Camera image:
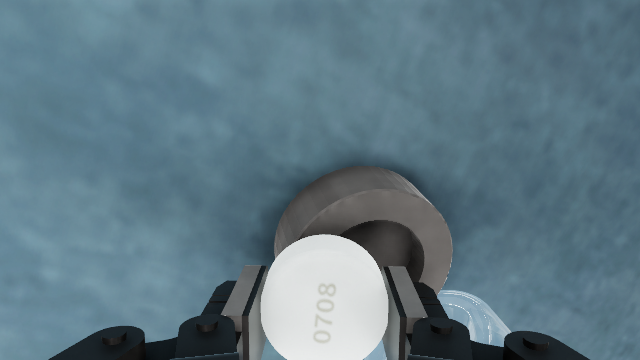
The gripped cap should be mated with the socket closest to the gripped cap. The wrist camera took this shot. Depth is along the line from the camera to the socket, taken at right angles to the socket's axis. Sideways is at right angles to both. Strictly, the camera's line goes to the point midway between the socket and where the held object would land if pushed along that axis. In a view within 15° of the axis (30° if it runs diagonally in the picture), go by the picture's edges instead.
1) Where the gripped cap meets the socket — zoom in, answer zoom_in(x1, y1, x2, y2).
zoom_in(110, 10, 460, 360)
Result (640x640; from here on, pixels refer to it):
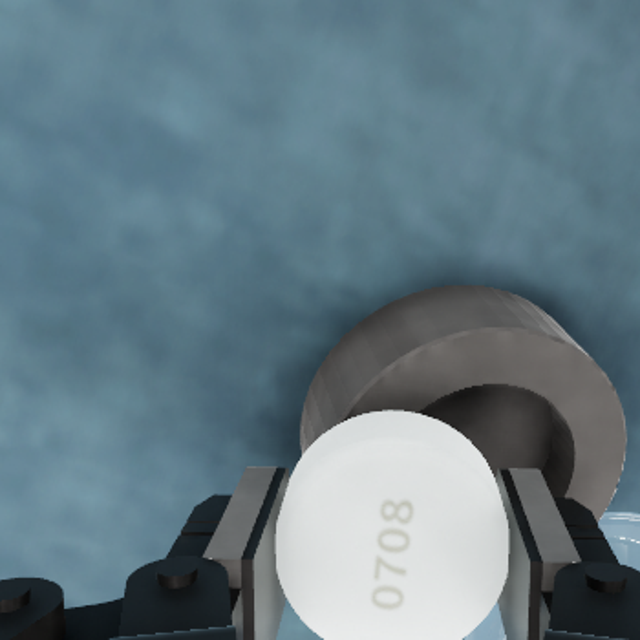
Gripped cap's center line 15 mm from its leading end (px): [392, 550]

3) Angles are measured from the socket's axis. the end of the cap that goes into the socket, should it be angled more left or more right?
left

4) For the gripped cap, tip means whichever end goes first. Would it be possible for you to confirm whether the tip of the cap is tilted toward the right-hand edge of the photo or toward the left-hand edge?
It is tilted toward the right-hand edge.
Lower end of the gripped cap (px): [392, 510]
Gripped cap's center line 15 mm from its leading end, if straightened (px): [416, 568]
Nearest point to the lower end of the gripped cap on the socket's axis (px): [490, 497]

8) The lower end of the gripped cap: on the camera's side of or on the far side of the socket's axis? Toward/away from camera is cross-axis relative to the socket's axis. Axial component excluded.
Camera's side

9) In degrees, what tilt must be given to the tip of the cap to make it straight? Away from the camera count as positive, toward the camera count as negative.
-17°
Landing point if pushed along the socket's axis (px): [383, 489]
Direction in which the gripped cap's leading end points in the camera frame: [0.01, -0.19, 0.98]
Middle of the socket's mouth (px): [478, 476]
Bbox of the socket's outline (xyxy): [376, 384, 574, 561]
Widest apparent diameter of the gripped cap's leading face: 214 px
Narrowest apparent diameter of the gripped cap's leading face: 199 px
